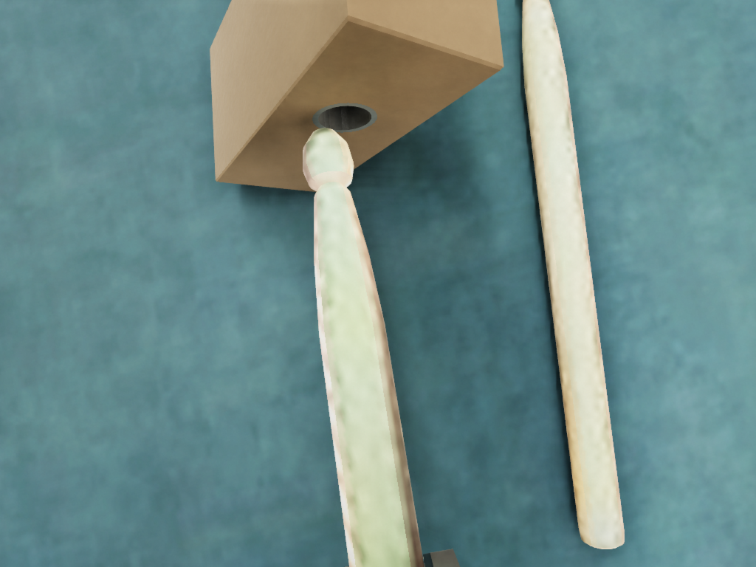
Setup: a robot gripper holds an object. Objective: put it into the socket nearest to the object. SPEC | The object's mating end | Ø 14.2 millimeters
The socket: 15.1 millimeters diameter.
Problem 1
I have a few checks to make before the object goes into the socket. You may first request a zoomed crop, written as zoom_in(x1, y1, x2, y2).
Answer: zoom_in(200, 60, 440, 300)
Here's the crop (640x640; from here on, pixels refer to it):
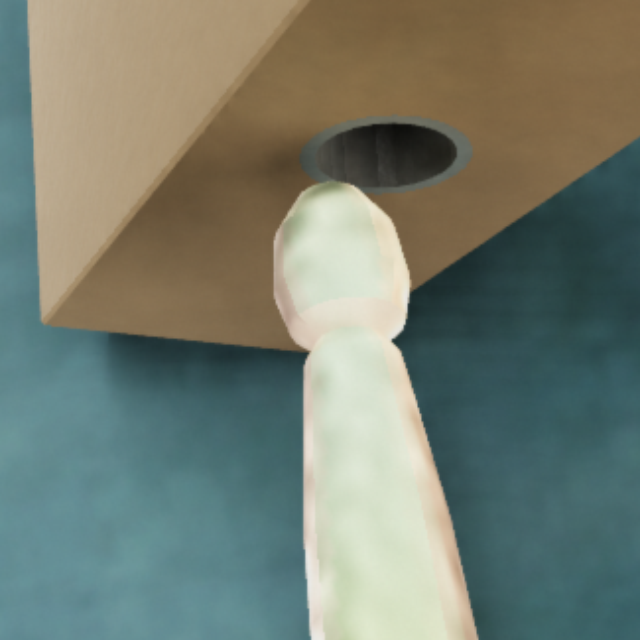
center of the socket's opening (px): (386, 157)
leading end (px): (327, 187)
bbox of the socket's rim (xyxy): [314, 123, 457, 187]
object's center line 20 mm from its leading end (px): (353, 361)
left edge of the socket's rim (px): (314, 160)
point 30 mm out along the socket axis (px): (406, 431)
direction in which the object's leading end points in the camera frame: [-0.16, -0.95, 0.27]
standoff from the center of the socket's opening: 4.5 mm
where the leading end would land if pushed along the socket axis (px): (324, 146)

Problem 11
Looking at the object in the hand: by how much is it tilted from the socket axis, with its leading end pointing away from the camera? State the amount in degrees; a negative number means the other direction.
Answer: 10

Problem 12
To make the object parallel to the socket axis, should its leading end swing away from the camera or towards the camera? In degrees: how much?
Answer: 10° towards

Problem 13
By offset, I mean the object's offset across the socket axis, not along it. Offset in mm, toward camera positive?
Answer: 3.2 mm

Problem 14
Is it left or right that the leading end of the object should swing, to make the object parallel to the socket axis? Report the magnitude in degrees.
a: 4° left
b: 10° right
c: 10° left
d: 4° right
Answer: d

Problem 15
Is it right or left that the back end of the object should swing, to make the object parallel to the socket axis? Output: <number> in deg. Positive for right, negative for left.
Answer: -4
